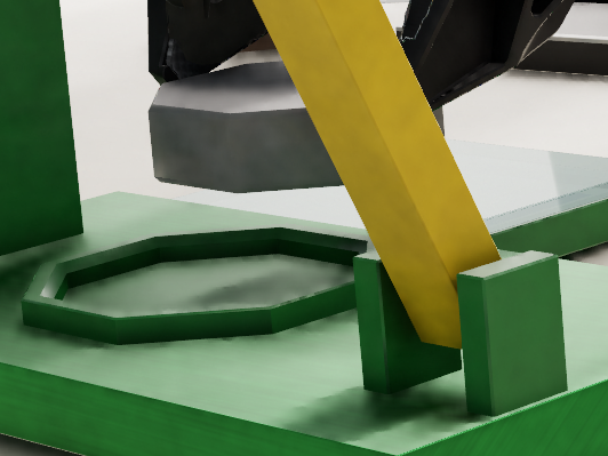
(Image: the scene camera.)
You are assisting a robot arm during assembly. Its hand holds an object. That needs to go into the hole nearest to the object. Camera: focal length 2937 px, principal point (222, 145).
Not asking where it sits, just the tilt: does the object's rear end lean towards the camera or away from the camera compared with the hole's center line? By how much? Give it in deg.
towards, 0.1°
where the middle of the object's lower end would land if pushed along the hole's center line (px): (310, 247)
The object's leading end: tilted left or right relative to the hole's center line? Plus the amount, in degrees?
left, 0.2°
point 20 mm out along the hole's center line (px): (195, 139)
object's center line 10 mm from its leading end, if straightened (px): (296, 95)
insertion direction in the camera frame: [0.09, 0.98, 0.19]
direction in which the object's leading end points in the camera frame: [0.09, 0.98, 0.19]
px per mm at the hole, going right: 6.6
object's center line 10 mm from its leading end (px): (296, 95)
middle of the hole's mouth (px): (207, 267)
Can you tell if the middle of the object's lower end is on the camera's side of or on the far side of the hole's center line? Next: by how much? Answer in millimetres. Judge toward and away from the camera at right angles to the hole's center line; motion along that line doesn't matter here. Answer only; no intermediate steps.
far side, 7.2 mm
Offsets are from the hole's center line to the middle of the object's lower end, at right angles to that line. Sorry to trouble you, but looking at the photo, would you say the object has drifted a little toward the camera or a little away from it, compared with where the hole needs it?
away
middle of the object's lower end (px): (302, 159)
